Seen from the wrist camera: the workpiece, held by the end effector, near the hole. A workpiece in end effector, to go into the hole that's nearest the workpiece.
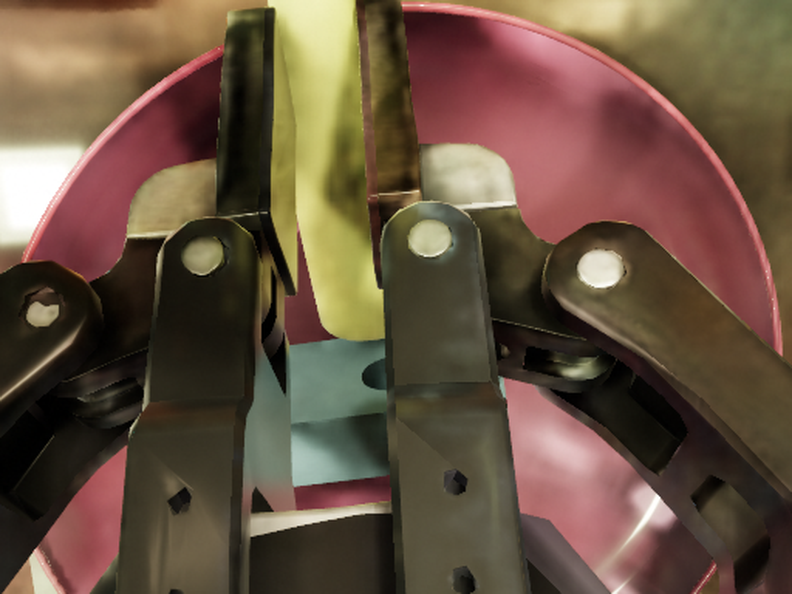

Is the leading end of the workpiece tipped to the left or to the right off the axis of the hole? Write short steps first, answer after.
Leading end at [371, 335]
50 mm back along its center line: [340, 163]
If it were straight, that would be at [321, 155]
The difference has a component of 16.8 px to the right
At about 5.71 px/mm, that's 16.8 / 5.71 = 2.9 mm
Its rear end leans asin(2.9 / 50) = 3° that way, so its leading end points to the left
=> left
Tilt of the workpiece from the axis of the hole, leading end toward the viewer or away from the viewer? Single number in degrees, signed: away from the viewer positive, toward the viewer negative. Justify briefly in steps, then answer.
If it were straight, the workpiece would be seen about 41° from end-on
It's seen about 37° from end-on
Its rear end leans 41 - 37 = 4° toward the viewer, so its leading end points away from the viewer
=> +4
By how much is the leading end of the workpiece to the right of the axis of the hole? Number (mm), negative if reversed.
-6.4
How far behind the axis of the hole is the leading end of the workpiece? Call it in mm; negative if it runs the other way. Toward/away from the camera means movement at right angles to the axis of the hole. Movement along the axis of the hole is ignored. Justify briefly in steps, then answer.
Leading end at [371, 335], hole at [410, 370]
Gap along the axis ≈ 3.0 mm
Pushed straight in, it lands at [373, 343]
Its miss has a component of 34.7 px away from the viewer
Scale that way ≈ 3.55 px/mm
Offset = 34.7 / 3.55 = 9.8 mm
=> +9.8
